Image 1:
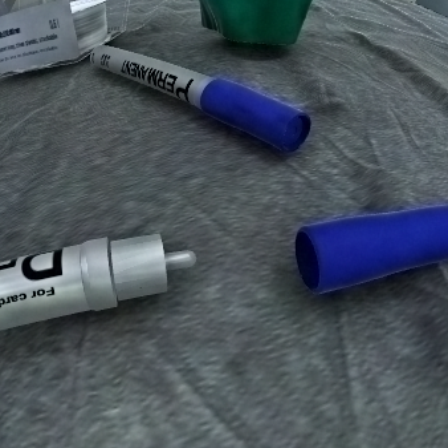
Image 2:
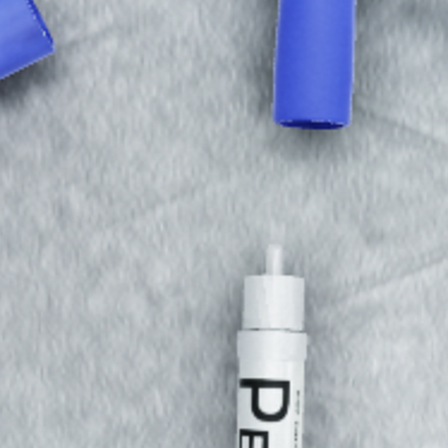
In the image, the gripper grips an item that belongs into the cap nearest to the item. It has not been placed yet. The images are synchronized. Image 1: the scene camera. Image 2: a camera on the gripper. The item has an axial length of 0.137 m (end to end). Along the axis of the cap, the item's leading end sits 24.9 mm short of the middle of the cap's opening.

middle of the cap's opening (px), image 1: (306, 260)
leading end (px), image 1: (196, 257)
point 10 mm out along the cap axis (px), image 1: (266, 270)
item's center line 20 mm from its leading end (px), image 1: (109, 272)
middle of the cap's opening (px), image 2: (311, 124)
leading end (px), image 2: (275, 242)
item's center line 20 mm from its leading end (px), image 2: (272, 336)
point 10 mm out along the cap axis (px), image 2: (308, 173)
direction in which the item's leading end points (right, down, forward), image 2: [0.03, -1.00, -0.04]
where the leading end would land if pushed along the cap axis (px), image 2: (280, 121)
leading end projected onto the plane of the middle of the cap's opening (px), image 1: (297, 234)
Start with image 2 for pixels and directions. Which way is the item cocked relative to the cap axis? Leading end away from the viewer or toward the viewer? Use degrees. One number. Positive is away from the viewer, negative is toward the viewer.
+9
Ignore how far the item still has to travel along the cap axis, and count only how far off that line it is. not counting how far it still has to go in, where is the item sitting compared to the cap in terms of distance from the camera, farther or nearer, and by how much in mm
nearer, 3 mm
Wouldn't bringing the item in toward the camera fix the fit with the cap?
No
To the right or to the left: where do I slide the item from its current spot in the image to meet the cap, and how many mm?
To the right, 6 mm
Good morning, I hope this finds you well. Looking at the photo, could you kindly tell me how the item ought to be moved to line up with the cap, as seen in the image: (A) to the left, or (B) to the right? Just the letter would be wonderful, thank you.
B
